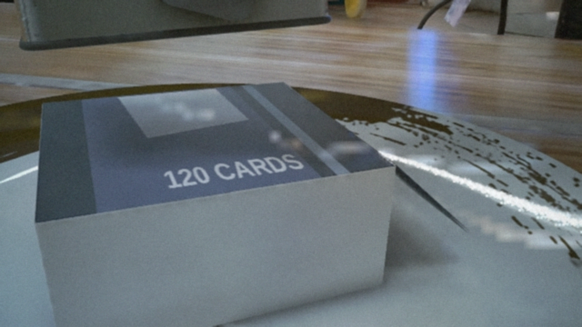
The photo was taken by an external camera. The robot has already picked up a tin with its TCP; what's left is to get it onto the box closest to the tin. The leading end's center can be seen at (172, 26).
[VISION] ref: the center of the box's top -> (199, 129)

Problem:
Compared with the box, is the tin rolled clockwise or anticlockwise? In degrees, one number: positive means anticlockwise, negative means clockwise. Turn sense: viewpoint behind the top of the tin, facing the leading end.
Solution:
2
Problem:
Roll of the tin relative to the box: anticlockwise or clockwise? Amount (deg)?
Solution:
anticlockwise, 2°
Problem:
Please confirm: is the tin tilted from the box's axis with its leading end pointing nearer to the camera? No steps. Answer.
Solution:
yes
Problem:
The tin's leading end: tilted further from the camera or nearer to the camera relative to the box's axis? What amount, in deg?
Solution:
nearer, 4°
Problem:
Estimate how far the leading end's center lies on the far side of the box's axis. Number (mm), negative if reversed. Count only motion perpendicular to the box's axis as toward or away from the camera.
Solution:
7
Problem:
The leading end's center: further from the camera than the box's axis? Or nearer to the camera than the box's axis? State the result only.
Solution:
further
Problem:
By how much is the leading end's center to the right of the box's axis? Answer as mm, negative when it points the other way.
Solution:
-6
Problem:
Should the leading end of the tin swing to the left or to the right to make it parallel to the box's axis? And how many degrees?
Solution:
left, 3°
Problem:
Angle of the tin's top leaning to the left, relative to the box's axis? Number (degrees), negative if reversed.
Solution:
3
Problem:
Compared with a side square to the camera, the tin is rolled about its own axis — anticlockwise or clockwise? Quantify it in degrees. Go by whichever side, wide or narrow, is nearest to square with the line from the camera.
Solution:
anticlockwise, 11°
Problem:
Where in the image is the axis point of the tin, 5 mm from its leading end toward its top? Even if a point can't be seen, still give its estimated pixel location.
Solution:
(170, 6)
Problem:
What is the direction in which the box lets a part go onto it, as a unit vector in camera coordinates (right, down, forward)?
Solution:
[-0.03, 0.91, 0.42]
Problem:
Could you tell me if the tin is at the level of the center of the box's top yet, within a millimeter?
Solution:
no
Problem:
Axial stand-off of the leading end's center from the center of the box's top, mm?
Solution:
27 mm
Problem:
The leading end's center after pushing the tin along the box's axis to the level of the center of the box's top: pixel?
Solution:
(179, 122)
